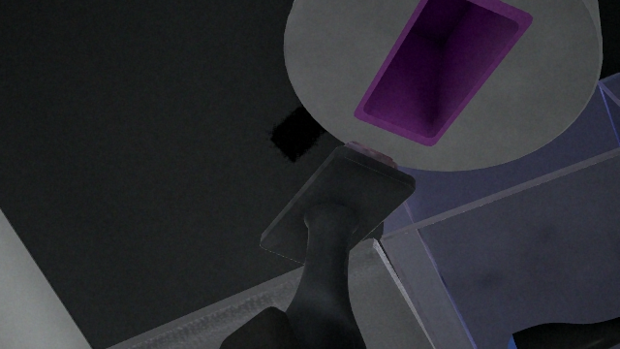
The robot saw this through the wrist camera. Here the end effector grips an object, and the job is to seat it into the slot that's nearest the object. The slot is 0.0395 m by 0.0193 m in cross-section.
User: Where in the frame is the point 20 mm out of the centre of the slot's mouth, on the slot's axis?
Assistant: [425, 137]
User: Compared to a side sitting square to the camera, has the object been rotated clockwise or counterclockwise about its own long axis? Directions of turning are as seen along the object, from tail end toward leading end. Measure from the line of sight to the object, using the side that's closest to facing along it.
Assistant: clockwise
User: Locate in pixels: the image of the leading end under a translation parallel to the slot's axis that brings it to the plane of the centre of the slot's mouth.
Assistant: [352, 116]
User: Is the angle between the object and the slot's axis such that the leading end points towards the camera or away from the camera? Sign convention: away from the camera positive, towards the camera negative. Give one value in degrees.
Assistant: 2
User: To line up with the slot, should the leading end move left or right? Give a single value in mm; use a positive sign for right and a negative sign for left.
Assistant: 16.9
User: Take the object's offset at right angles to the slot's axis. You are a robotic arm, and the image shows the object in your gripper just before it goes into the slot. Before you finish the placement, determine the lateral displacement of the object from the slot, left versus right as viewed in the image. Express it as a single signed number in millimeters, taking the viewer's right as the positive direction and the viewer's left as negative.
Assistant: -16.9 mm
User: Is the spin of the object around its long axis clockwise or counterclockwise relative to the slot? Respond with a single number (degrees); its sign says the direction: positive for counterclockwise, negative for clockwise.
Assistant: -8
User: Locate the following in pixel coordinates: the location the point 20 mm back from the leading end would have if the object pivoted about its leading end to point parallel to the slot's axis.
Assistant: [317, 266]
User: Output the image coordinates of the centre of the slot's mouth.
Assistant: [434, 72]
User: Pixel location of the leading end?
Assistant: [335, 190]
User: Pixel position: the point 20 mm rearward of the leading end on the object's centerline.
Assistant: [326, 265]
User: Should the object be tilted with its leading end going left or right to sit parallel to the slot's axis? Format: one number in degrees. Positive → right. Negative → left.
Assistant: 5
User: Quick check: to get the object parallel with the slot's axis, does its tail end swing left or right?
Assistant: left
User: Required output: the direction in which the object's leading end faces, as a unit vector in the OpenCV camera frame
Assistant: [0.12, -0.75, 0.65]
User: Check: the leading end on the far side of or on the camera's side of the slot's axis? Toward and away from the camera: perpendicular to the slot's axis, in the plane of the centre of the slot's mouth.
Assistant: far side
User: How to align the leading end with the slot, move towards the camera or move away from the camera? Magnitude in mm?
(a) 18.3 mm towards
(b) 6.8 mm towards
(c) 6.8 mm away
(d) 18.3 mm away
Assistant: a
